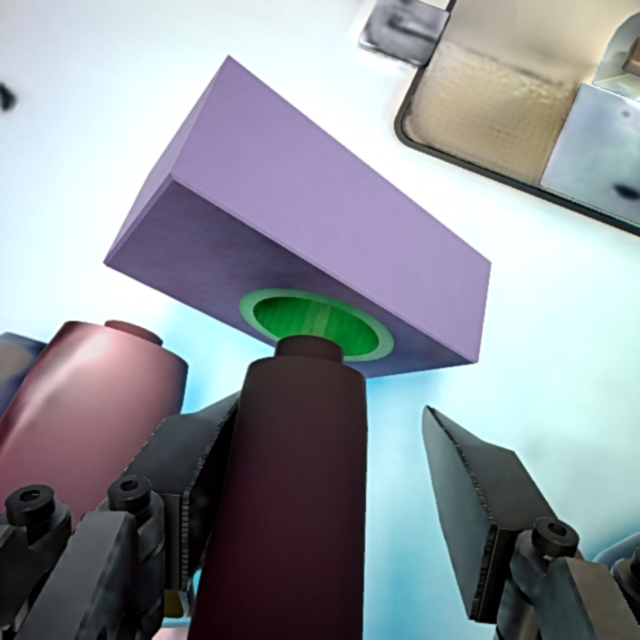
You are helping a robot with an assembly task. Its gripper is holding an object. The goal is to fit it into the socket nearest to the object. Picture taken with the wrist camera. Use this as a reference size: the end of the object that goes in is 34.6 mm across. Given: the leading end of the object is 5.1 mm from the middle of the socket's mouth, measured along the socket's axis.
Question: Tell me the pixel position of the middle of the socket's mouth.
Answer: [315, 329]
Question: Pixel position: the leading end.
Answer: [310, 345]
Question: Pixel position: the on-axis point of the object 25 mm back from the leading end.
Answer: [300, 436]
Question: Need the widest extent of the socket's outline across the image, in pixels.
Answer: 130
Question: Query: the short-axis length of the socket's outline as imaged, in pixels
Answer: 49
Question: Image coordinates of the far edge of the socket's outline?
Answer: [309, 349]
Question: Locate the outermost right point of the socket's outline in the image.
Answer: [377, 347]
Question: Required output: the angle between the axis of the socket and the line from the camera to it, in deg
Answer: 68
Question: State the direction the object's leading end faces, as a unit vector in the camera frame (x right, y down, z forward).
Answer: [0.10, -0.91, 0.41]
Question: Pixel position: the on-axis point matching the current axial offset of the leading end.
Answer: [310, 345]
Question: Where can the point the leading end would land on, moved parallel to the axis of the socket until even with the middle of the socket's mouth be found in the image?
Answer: [314, 329]
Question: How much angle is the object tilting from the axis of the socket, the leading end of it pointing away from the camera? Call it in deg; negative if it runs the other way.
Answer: 1
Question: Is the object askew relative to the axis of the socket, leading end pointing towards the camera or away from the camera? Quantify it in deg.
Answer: 1 deg away
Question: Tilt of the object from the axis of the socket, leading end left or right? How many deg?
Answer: 9 deg left
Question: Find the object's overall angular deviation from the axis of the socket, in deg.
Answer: 9
